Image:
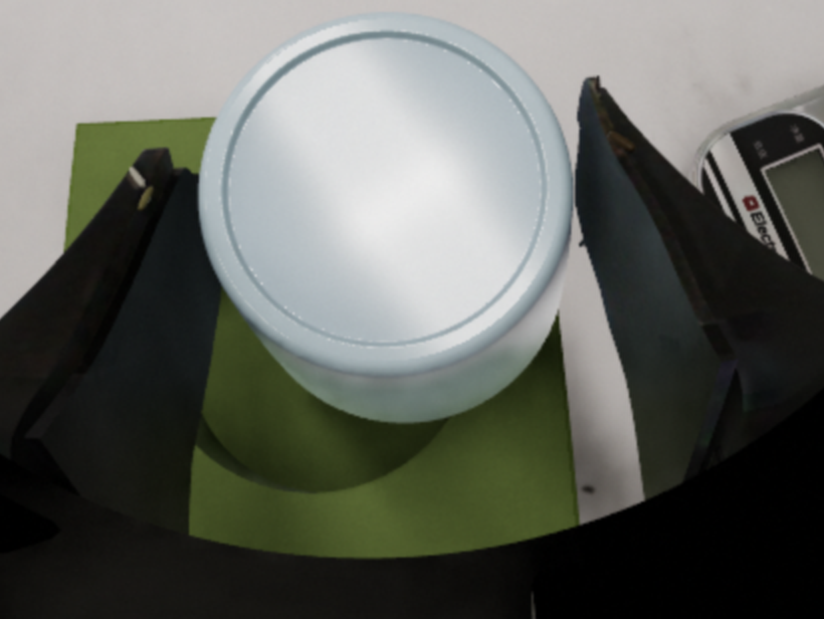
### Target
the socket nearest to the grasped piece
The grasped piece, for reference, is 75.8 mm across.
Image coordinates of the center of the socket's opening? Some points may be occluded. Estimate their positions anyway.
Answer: [308, 327]

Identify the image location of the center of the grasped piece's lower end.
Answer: [403, 260]

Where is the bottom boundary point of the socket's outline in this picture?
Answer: [304, 492]

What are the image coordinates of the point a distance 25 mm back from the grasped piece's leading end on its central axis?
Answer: [399, 244]

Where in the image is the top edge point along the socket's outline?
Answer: [314, 172]

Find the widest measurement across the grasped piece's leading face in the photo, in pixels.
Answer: 318

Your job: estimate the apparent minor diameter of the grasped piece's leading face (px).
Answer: 314

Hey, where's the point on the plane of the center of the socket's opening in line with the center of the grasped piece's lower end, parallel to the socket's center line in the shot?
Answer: [405, 273]

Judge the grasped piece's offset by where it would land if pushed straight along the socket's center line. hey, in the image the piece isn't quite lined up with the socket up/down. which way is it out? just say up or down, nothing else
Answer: up

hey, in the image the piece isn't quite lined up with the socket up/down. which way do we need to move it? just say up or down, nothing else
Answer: down

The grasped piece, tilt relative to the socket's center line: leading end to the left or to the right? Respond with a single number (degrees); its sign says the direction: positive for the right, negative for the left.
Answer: 0

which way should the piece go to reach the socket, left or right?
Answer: left

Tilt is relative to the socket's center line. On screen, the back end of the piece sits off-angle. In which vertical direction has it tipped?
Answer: Down
